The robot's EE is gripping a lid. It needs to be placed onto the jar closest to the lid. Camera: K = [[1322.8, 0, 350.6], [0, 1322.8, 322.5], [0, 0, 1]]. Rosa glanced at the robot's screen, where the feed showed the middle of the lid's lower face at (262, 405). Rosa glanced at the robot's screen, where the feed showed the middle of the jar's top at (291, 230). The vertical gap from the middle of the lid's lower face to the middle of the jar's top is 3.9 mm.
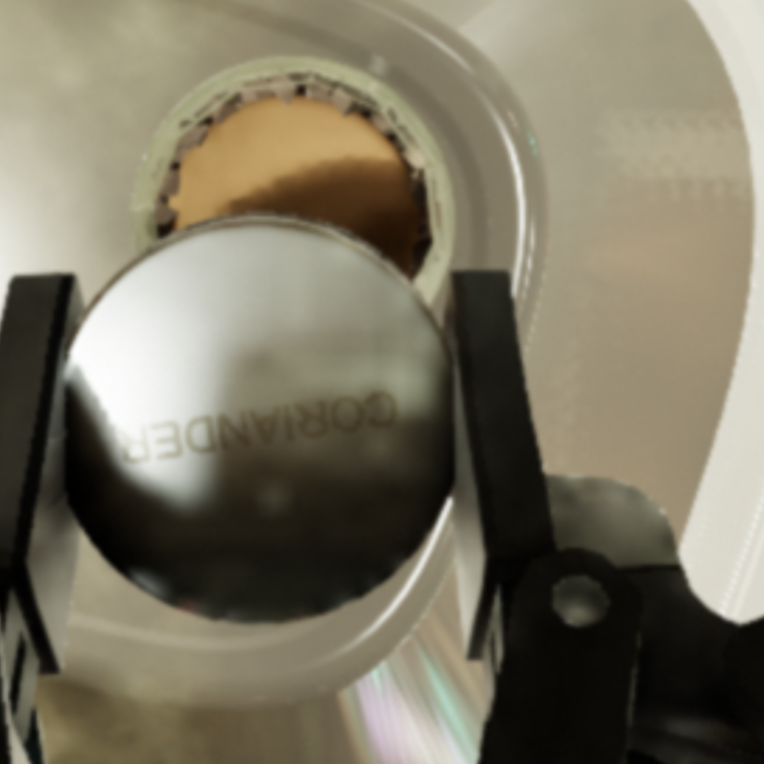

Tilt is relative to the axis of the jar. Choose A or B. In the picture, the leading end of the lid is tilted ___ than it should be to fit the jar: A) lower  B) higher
A
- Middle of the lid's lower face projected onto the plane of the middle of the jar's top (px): (263, 397)
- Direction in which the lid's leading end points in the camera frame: [-0.03, -0.09, 1.00]
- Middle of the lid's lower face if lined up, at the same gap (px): (291, 233)
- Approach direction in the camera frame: [-0.03, -0.16, 0.99]
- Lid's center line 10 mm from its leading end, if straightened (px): (258, 425)
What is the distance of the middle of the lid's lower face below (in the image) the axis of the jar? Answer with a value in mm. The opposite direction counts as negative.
19.9
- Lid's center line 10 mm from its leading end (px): (258, 419)
